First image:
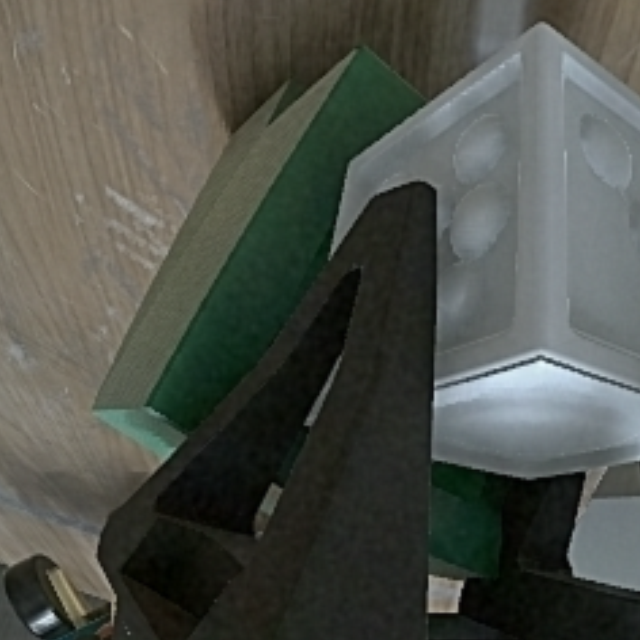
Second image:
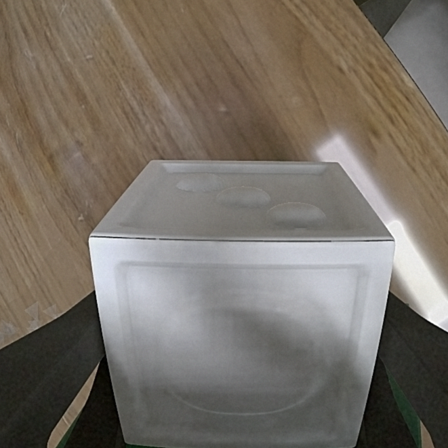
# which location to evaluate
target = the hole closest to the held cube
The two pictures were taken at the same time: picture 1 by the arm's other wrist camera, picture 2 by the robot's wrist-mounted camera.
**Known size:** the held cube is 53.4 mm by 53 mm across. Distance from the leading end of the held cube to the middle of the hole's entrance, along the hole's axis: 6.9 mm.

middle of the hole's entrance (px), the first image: [419, 333]
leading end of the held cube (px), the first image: [437, 327]
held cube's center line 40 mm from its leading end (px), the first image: [596, 264]
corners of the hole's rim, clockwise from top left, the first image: [366, 156], [539, 291], [477, 506], [249, 384]
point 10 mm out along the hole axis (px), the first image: [449, 325]
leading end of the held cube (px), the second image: [241, 378]
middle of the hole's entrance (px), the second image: [243, 394]
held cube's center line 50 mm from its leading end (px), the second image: [243, 204]
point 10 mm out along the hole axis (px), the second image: [243, 370]
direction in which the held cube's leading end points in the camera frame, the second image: [-0.01, 0.96, 0.27]
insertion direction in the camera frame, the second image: [0.01, 0.94, 0.35]
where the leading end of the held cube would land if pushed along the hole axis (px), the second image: [241, 394]
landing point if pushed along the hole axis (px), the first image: [417, 332]

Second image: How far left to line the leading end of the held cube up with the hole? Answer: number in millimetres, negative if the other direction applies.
-0.5

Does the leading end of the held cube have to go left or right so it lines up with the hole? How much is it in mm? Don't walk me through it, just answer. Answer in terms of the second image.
right, 0.5 mm

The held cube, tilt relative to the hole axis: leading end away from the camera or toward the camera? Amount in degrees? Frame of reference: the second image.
toward, 5°

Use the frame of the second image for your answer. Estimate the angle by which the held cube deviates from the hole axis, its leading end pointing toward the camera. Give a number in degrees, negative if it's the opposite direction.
+5

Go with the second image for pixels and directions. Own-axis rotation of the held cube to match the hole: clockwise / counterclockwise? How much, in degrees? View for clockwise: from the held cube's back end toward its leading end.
clockwise, 13°

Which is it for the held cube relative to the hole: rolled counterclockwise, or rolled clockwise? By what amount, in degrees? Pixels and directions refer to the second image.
counterclockwise, 13°

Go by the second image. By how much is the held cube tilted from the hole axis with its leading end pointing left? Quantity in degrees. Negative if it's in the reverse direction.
+1
